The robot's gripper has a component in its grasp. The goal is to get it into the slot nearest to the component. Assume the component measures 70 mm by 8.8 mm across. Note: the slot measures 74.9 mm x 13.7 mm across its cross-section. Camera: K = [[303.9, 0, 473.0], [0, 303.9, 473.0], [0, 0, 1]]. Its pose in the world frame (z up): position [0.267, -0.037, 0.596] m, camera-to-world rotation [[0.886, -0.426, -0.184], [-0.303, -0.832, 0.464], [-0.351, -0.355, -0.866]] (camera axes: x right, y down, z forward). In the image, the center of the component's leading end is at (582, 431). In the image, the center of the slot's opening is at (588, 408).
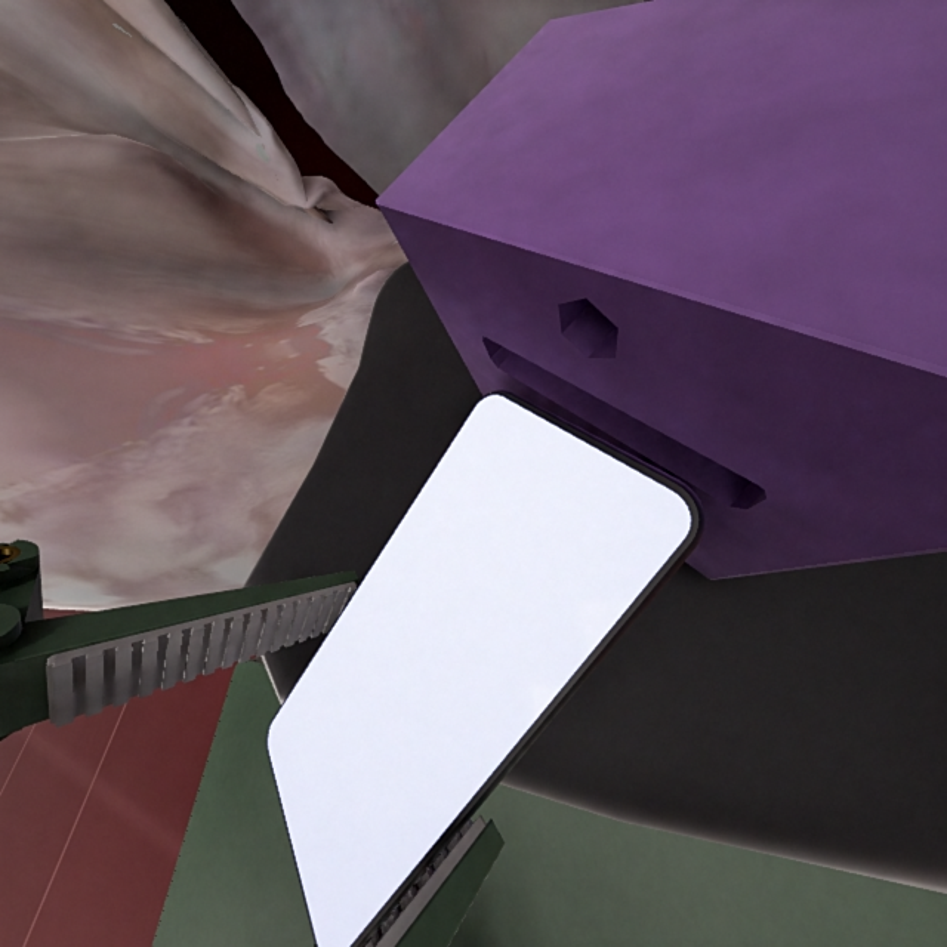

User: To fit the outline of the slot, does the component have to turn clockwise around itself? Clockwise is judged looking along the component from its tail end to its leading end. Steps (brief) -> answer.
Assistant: Across its leading end, its midline runs from (504, 389) to (702, 495)
Matched to the slot, that would run from (500, 385) to (701, 496)
So it's rolled about 5° counterclockwise
=> Yes
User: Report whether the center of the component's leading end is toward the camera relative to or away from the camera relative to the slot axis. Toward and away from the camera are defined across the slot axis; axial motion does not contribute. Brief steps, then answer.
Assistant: Leading end at (582, 431), slot at (588, 408)
Gap along the axis ≈ 2.8 mm
Pushed straight in, it lands at (589, 423)
Its miss has a component of 10.9 px away from the camera
Scale that way ≈ 1.62 px/mm
Offset = 10.9 / 1.62 = 6.7 mm
=> Away
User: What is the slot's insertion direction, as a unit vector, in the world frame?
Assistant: [0.91, 0.42, 0.00]
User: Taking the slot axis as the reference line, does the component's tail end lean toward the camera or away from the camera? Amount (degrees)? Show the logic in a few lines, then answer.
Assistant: If it were straight, the component would be seen about 70° from end-on
It's seen about 81° from end-on
Its tail end leans 81 - 70 = 11° away from the camera, so its leading end points toward the camera
=> Away, 11°
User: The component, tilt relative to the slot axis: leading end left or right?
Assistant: Left
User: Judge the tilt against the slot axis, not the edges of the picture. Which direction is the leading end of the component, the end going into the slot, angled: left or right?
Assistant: left
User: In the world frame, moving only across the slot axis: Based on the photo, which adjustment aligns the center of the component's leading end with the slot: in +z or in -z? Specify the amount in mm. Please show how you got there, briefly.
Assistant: Move right ≈ -2.8 mm, along [0.39, -0.85, -0.36]
Move away from the camera ≈ -6.7 mm, along [-0.15, 0.33, -0.93]
z: -2.8 × -0.36 + -6.7 × -0.93 = 7.2 mm
=> +z, 7.2 mm
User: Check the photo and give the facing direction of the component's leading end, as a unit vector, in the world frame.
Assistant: [0.86, 0.45, 0.22]
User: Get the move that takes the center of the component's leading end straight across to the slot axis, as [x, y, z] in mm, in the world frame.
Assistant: [-0.1, 0.1, 7.3]
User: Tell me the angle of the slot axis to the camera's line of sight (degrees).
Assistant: 66°
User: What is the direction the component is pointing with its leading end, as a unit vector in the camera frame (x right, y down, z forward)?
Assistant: [0.55, -0.82, -0.14]
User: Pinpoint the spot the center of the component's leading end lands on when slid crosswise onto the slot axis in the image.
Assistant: (581, 416)
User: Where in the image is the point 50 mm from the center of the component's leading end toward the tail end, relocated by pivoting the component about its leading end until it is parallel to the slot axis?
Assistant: (455, 570)
